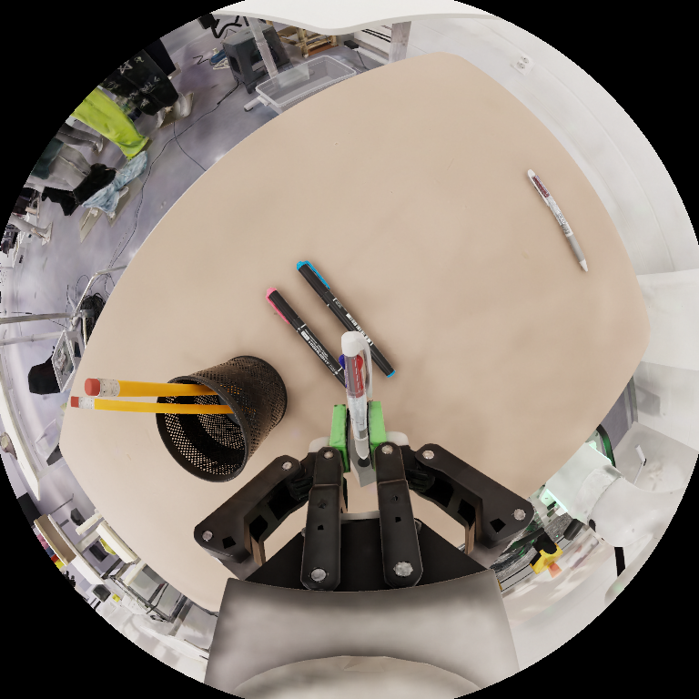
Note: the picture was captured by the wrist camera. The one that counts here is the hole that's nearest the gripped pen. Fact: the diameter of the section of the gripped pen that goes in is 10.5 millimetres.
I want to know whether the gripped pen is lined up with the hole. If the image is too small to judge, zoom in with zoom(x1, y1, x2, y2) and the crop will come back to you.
zoom(310, 410, 410, 510)
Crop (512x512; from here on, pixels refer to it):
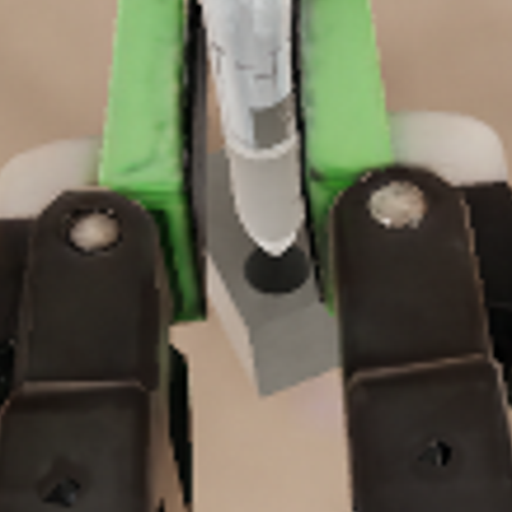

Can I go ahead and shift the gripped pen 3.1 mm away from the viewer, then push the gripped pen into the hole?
No. That move goes the wrong way. Tilt the gripped pen's back end 15 degrees away from the viewer, pivoting on its leading end. Shift the gripped pen 3.1 mm toward the viewer. Then guide it straight in.
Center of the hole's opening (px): [276, 268]
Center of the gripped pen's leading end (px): [276, 246]
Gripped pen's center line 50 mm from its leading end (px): [261, 125]
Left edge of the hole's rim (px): [243, 272]
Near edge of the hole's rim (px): [280, 295]
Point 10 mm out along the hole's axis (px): [272, 235]
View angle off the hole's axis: 34 degrees
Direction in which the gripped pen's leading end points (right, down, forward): [0.09, 0.70, 0.71]
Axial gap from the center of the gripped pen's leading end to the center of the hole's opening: 2.3 mm
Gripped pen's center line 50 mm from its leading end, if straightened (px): [248, 49]
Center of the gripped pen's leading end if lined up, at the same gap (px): [275, 261]
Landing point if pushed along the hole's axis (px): [277, 253]
